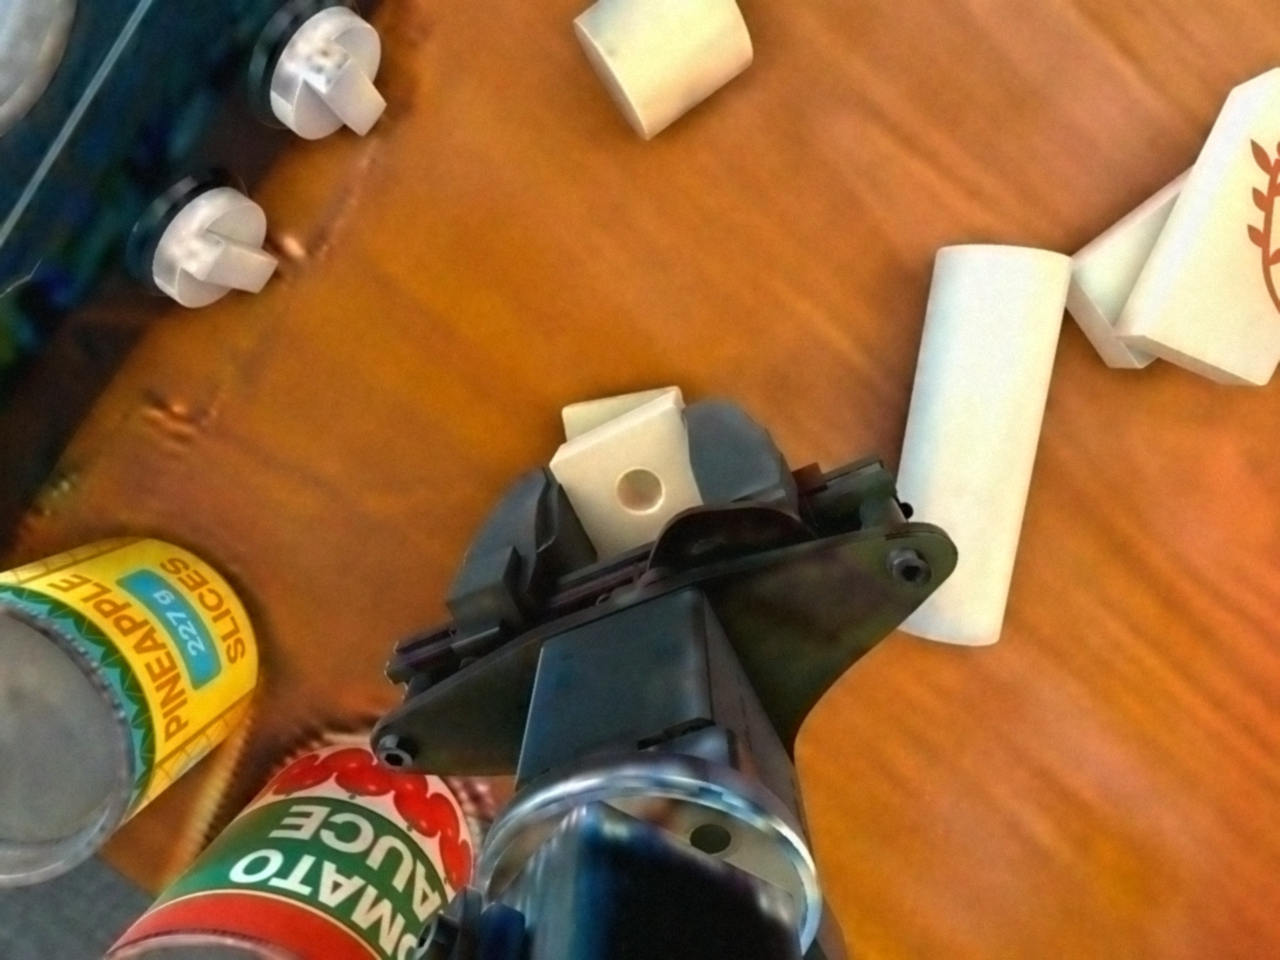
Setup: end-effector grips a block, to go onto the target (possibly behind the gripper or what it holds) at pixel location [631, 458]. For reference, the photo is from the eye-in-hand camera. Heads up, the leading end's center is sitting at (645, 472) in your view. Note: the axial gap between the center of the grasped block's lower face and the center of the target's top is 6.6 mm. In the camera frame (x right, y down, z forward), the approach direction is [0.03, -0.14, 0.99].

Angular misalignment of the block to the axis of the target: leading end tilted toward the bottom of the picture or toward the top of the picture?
Up
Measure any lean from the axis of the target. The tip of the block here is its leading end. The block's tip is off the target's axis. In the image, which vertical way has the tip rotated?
Up
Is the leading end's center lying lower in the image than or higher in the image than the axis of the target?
Lower
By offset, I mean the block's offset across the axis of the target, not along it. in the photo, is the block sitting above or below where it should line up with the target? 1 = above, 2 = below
2
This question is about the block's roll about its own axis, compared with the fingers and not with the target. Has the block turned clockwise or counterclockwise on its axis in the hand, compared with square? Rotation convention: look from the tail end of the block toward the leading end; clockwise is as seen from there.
Counterclockwise
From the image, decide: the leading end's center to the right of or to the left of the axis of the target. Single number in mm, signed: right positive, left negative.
+4
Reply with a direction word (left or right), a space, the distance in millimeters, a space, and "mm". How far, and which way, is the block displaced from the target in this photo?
right 4 mm
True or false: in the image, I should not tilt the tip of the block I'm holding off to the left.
False
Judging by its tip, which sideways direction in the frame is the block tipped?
Right
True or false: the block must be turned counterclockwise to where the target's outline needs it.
False
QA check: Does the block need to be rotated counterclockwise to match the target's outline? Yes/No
No
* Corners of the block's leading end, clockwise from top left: (558, 445), (677, 388), (732, 498), (616, 550)
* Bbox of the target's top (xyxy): [559, 386, 701, 528]
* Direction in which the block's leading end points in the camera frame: [0.08, -0.32, 0.94]
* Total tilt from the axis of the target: 11 degrees
